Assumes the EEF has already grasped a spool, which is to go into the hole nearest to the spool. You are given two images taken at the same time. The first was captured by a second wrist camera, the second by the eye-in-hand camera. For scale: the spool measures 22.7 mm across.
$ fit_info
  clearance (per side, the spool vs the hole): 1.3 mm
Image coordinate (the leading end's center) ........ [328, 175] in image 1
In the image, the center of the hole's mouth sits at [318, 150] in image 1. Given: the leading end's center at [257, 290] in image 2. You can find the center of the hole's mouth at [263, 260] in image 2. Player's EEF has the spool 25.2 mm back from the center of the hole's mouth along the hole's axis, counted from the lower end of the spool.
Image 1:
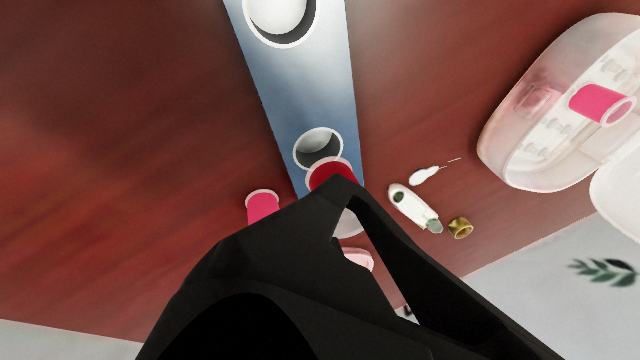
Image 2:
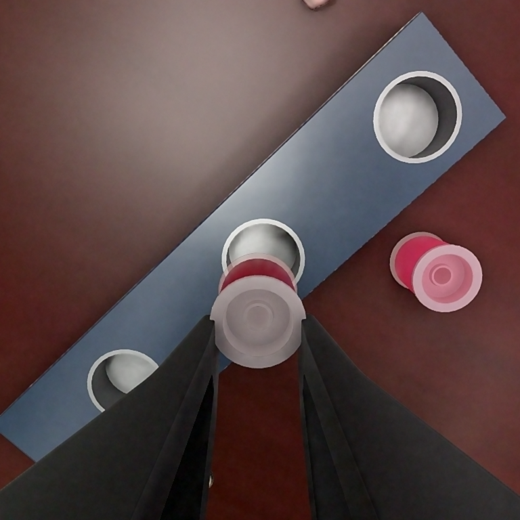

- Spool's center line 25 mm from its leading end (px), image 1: [346, 215]
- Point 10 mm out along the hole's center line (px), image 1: [323, 161]
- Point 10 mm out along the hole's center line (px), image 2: [263, 266]
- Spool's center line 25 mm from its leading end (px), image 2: [258, 319]
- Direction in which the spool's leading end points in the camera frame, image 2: [-0.01, -0.22, 0.98]
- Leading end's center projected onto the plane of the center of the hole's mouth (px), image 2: [257, 270]
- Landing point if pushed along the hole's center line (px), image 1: [314, 145]
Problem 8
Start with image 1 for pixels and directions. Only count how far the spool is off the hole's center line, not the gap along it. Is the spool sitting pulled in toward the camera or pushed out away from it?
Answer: Pulled in toward the camera, 3.9 mm.
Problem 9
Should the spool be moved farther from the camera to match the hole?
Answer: Yes
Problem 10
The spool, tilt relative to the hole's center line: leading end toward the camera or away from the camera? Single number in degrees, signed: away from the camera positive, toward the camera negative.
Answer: 0
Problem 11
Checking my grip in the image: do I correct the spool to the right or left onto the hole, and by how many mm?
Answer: Right, 0.6 mm
